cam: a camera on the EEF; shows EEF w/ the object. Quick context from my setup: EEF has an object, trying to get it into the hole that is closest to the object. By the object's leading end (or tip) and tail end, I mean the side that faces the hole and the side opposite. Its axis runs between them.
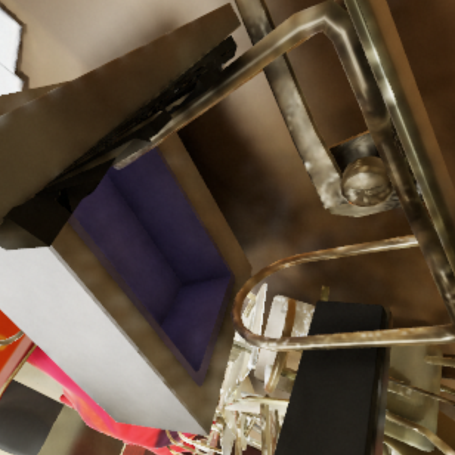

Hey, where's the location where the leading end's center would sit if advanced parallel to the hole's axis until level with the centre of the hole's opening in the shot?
[182, 235]

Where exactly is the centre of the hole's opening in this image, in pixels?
[166, 239]

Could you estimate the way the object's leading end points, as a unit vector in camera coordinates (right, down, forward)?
[-0.68, 0.24, 0.69]

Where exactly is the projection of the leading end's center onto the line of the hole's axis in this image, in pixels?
[173, 237]

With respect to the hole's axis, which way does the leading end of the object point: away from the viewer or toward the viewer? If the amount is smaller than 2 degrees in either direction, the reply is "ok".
Away

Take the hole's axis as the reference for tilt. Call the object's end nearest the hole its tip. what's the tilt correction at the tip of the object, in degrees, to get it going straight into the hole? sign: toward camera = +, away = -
+12°

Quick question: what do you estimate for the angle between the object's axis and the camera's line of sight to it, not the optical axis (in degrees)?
45

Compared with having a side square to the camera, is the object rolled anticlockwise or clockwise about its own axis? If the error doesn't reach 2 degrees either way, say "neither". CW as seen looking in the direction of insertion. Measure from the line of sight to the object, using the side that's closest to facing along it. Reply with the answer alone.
Anticlockwise

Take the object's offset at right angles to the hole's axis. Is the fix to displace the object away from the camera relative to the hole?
No

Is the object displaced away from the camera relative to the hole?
Yes

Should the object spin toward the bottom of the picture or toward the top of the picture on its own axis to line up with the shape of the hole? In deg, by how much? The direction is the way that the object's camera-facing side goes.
1 degree down

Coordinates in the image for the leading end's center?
[189, 233]

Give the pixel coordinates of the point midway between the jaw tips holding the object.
[292, 211]

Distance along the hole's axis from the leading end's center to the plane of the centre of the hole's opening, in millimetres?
3.4 mm

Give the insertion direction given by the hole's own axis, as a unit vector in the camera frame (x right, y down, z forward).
[-0.80, 0.27, 0.53]
